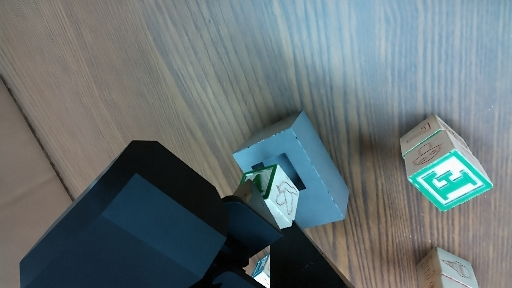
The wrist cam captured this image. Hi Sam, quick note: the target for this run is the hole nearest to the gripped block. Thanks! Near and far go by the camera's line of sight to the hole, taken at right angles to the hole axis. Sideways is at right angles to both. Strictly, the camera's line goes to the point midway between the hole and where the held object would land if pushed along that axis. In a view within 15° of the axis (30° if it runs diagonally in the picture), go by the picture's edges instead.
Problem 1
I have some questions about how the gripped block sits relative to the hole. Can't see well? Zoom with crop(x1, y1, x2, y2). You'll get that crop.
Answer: crop(230, 120, 350, 240)
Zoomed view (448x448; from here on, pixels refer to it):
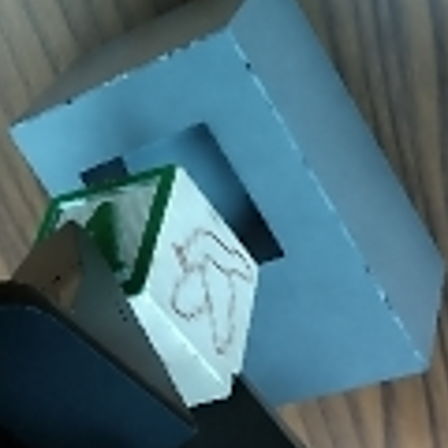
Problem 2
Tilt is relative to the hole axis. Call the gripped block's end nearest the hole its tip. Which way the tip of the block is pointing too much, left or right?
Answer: It points too much to the left.
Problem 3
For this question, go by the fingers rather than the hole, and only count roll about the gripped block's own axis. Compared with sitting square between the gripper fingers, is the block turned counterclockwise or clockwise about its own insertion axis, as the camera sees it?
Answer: Clockwise
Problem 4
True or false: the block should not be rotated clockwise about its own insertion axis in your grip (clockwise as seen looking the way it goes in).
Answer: True
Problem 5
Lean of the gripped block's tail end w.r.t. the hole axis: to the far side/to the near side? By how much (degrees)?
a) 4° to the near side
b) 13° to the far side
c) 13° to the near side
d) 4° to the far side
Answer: b
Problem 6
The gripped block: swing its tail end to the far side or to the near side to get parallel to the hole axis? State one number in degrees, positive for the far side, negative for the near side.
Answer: -13
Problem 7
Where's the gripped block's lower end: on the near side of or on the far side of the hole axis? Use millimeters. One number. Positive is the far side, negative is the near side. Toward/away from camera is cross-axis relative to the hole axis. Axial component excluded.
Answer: -10.2
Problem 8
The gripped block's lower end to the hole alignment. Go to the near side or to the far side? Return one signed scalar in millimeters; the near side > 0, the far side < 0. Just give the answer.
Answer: -10.2
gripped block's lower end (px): (154, 230)
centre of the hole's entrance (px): (179, 213)
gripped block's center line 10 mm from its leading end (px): (143, 271)
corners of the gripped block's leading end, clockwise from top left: (49, 196), (179, 159), (261, 265), (133, 292)
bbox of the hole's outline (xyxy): [77, 120, 286, 298]
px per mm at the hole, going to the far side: 3.8
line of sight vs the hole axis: 36°
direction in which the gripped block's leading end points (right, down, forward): [0.25, -0.66, 0.71]
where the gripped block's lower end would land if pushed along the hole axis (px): (189, 173)
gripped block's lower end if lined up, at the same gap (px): (145, 272)
